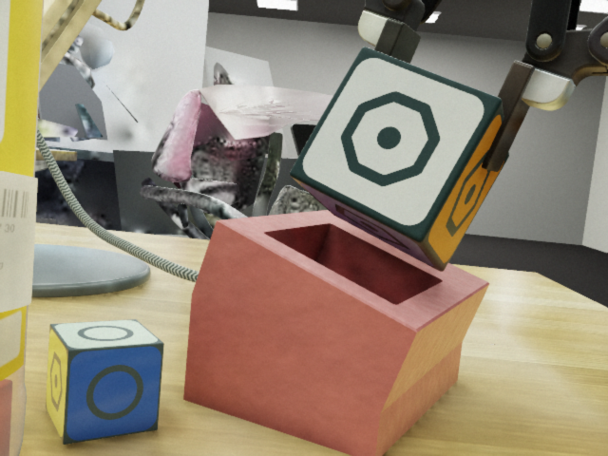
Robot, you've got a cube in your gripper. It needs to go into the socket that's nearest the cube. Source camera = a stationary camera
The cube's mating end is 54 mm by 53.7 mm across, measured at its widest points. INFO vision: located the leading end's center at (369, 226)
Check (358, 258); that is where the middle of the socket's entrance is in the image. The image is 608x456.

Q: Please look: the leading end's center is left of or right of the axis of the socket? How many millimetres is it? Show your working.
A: Leading end at (369, 226), socket at (358, 258)
Gap along the axis ≈ 12.9 mm
Pushed straight in, it lands at (356, 257)
Its miss has a component of 1.4 px left
Scale that way ≈ 2.66 px/mm
Offset = 1.4 / 2.66 = 0.5 mm
Answer: Left, 0.5 mm
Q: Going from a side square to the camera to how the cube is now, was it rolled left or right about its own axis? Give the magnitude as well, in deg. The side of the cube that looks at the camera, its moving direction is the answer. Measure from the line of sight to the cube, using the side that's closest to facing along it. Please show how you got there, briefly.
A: Across its leading end, its midline runs from (311, 196) to (433, 259)
Square to the camera, that would run from (306, 190) to (433, 262)
So it's rolled about 20° left
Answer: Left, 20°
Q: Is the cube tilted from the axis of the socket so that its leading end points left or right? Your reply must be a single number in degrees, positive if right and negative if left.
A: -8
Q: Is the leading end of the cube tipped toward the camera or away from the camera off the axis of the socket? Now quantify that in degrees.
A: Toward, 19°
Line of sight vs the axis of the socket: 74°
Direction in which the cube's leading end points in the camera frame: [-0.50, 0.86, -0.05]
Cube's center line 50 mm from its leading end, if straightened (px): (421, 97)
